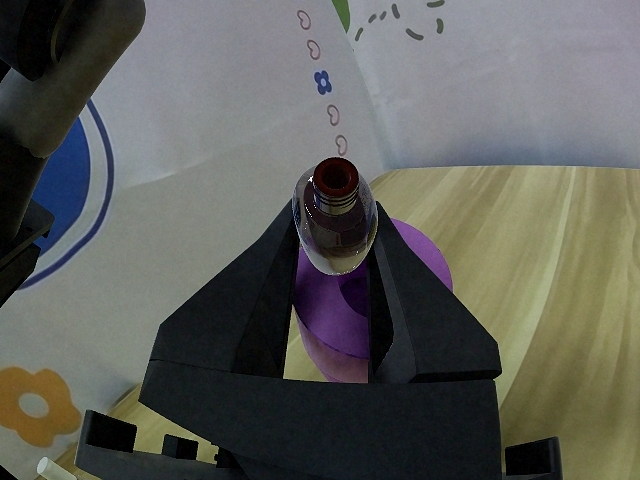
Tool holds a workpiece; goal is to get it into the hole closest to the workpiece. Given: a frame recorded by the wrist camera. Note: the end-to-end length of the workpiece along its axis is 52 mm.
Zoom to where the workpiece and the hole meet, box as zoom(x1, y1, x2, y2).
zoom(220, 130, 530, 440)
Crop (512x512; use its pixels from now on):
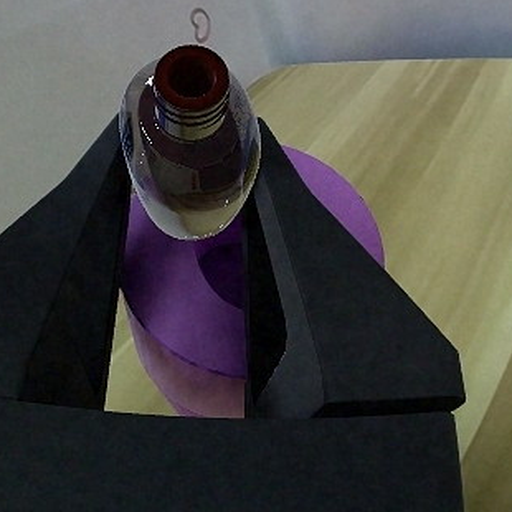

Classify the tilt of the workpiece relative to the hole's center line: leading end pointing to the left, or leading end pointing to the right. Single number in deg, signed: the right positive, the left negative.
-3

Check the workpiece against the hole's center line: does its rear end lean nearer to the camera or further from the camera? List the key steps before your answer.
If it were straight, the workpiece would be seen about 36° from end-on
It's seen about 18° from end-on
Its rear end leans 36 - 18 = 18° nearer to the camera, so its leading end points further from the camera
So: nearer

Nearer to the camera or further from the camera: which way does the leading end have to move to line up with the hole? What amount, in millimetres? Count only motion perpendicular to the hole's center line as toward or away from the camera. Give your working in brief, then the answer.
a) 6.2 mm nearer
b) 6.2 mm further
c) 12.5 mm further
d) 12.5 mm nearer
Leading end at [187, 179], hole at [253, 244]
Gap along the axis ≈ 7.0 mm
Pushed straight in, it lands at [187, 195]
Its miss has a component of 41.9 px further from the camera
Scale that way ≈ 3.35 px/mm
Offset = 41.9 / 3.35 = 12.5 mm
So: d

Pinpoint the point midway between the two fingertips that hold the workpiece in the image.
[189, 131]

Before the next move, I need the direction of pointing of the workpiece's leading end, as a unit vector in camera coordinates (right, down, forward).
[0.03, 0.31, 0.95]

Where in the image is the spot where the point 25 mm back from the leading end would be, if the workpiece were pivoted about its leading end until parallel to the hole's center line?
[187, 109]

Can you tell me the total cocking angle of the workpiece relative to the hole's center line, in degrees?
18
